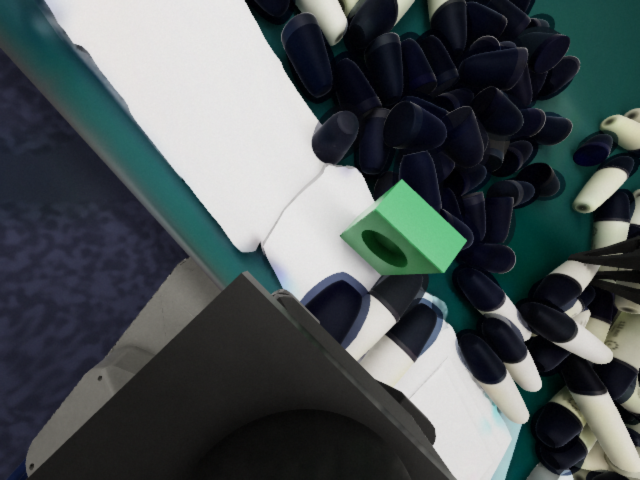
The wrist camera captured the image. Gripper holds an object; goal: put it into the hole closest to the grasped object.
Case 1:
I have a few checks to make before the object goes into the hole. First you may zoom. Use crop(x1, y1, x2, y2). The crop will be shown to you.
crop(270, 190, 450, 370)
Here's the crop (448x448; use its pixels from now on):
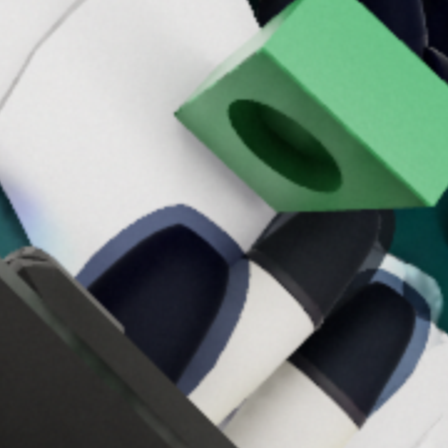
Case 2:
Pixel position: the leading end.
x=215, y=231
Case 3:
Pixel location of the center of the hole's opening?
x=281, y=147
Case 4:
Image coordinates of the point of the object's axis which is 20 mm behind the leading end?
x=168, y=288
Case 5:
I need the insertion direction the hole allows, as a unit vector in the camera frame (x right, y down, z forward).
[0.66, -0.71, 0.24]
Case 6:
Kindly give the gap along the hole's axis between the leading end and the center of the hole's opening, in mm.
35
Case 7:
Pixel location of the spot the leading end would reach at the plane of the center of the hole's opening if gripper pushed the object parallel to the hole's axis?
x=290, y=141
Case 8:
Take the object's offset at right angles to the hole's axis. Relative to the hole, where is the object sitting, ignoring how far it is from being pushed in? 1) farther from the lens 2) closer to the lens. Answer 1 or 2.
2
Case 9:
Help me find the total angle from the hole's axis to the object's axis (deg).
1
